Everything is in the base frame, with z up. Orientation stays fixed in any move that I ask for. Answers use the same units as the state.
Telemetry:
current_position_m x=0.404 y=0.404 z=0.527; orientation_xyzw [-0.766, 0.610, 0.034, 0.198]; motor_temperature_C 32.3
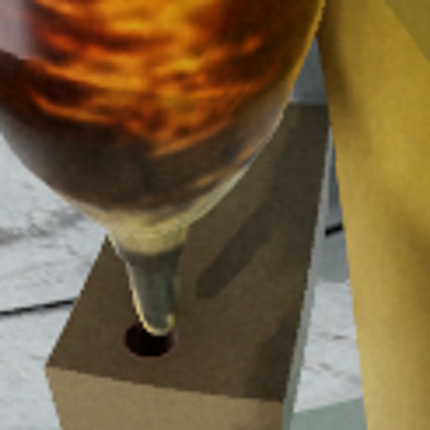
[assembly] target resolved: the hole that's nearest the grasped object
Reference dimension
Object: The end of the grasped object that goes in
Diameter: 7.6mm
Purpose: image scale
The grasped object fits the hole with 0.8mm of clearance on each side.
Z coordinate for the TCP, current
0.527 m
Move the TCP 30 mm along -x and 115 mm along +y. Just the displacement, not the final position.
x=-0.030 y=0.115 z=0.000
